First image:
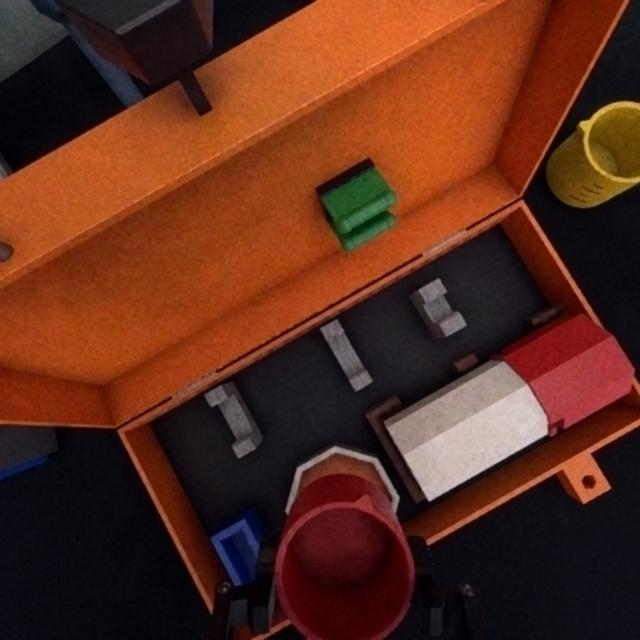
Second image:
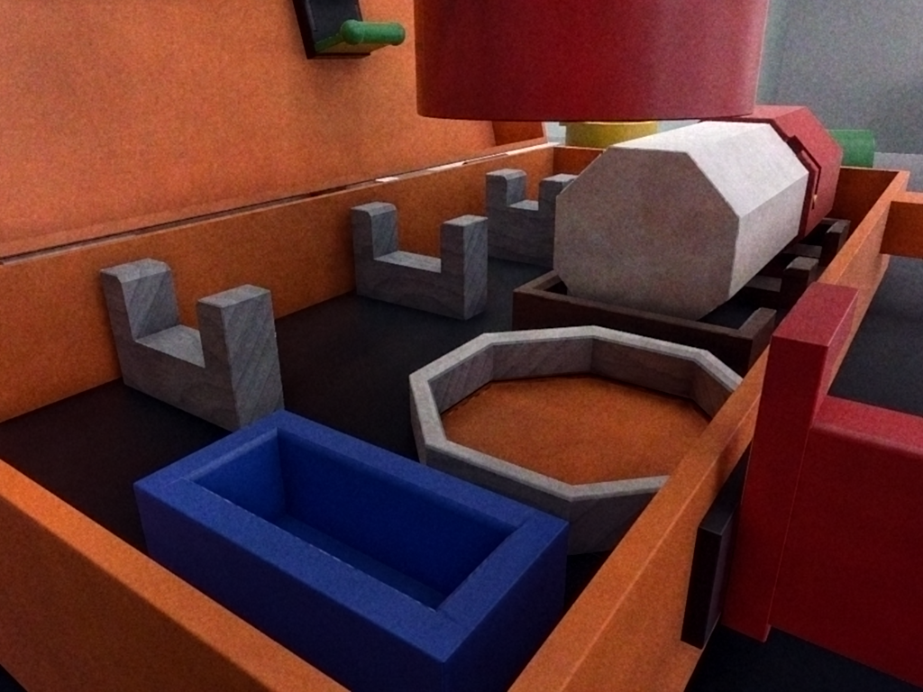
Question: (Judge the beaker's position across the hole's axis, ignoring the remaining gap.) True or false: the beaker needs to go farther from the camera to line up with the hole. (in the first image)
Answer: True

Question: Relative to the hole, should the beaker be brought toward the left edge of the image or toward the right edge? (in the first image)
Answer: It should be brought toward the right edge.

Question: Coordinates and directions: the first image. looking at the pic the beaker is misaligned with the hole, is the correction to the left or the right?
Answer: to the right

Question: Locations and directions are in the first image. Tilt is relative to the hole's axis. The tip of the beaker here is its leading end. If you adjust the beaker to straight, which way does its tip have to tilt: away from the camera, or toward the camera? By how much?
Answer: Toward the camera, 2 degrees

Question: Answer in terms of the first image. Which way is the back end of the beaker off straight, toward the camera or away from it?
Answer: Toward the camera, by 2°.

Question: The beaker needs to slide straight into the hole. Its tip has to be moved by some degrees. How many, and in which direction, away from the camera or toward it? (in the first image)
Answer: 2 degrees, toward the camera.
